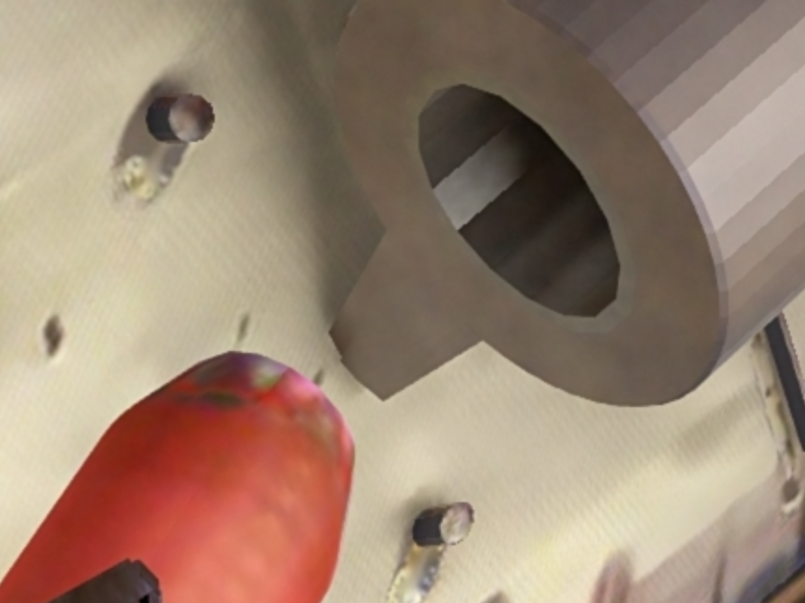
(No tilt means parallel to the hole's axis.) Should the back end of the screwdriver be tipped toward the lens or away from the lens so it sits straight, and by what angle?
Away from the lens, 5°
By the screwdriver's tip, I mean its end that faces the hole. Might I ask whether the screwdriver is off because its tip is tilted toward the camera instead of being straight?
No
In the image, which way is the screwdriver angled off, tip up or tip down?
Tip up
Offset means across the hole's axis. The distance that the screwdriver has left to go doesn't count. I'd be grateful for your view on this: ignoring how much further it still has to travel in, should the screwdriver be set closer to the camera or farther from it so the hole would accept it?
farther
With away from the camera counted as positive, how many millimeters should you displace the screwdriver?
3.6 mm
